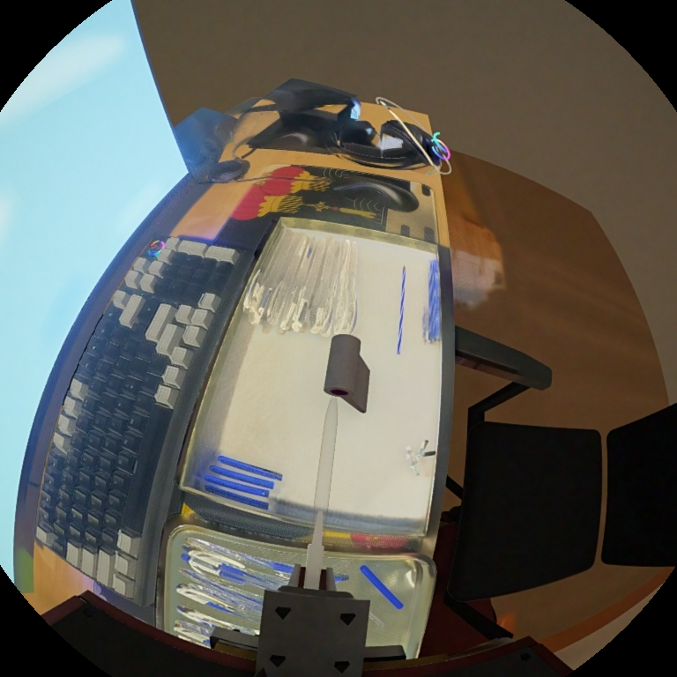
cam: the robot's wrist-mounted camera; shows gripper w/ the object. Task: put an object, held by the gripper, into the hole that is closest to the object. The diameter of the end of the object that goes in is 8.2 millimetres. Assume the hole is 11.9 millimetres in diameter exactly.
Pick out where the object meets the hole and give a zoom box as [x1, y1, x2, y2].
[280, 350, 380, 450]
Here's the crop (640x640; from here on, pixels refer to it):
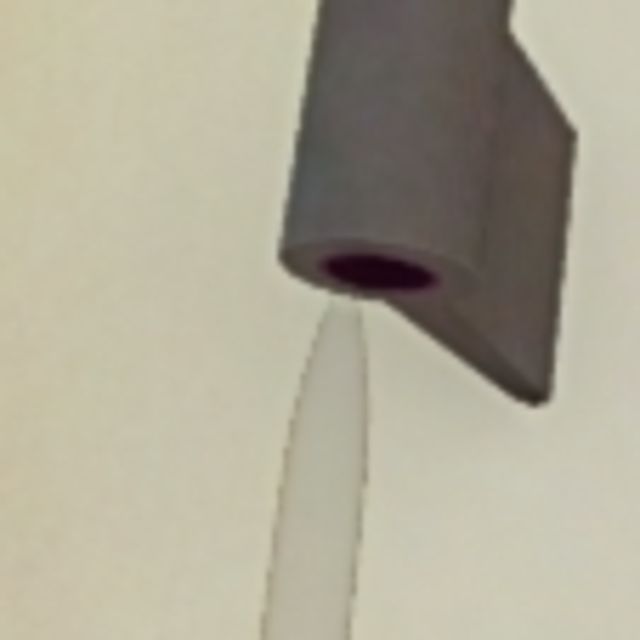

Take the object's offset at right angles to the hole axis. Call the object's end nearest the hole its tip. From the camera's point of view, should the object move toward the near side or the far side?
Toward the near side.

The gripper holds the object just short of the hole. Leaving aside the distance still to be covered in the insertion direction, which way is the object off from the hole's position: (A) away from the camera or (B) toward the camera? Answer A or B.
A

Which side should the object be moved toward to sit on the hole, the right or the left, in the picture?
right

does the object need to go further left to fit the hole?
no
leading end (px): (344, 303)
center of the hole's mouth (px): (379, 273)
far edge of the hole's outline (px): (376, 289)
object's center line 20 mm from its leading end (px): (324, 472)
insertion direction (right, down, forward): [0.13, -0.87, 0.47]
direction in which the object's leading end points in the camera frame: [0.10, -0.77, 0.63]
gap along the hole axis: 2.5 mm
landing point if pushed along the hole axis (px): (347, 281)
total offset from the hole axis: 5.7 mm
